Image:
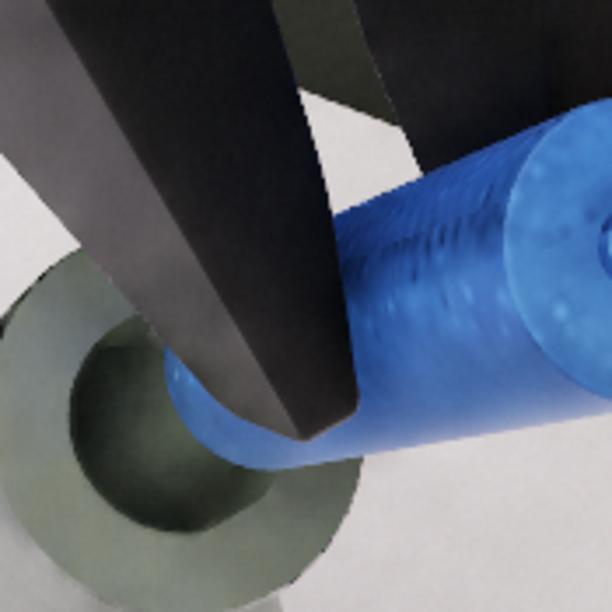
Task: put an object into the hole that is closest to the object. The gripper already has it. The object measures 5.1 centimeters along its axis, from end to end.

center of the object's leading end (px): [262, 362]
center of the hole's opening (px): [179, 419]
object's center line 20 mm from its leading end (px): [384, 326]
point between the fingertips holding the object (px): [411, 358]
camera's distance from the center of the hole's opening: 15.5 cm
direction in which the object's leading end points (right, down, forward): [-0.27, 0.06, 0.96]
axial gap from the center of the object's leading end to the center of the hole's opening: 4.1 mm
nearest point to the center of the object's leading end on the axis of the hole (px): [197, 408]
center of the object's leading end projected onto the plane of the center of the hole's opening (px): [243, 374]

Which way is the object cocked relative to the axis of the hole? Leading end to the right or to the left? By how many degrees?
left, 2°

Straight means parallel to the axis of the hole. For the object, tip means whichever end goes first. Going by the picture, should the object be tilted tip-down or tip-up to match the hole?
tip-down

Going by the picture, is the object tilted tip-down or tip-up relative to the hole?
tip-up

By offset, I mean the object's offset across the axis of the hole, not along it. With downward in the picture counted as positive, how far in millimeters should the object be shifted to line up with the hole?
+3.3 mm
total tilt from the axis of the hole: 6°
